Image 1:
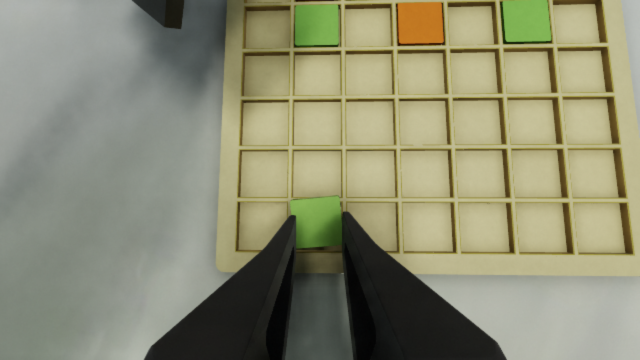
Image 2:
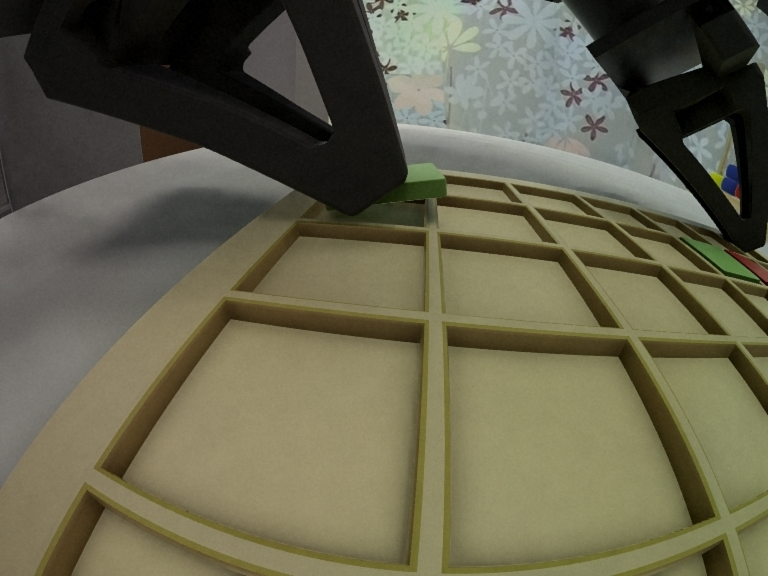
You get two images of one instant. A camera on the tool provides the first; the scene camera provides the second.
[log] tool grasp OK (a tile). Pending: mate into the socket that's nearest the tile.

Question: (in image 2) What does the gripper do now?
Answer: Swing the tile's rear end 10° to the right and 3° nearer to the camera, pivoting on its leading end. Turn it 5° clockwise, as seen from its rear end. Move the tile 3.3 mm to the left and 0.8 mm further from the camera. Then push it straight in.
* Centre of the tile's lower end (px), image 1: (317, 220)
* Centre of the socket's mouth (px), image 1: (316, 226)
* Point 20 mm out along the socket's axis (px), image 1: (314, 231)
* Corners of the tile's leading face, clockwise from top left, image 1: (290, 199), (339, 194), (343, 242), (296, 246)
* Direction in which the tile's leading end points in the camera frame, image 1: [0.05, -0.09, 0.99]
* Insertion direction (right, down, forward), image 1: [0.03, 0.10, 1.00]
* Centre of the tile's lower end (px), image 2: (386, 190)
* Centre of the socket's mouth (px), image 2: (372, 202)
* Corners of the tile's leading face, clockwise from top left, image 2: (342, 187), (433, 176), (448, 197), (324, 212)
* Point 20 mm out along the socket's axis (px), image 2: (375, 119)
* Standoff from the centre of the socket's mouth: 3.3 mm
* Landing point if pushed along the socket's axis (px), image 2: (386, 204)
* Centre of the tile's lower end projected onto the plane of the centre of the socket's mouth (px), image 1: (317, 220)
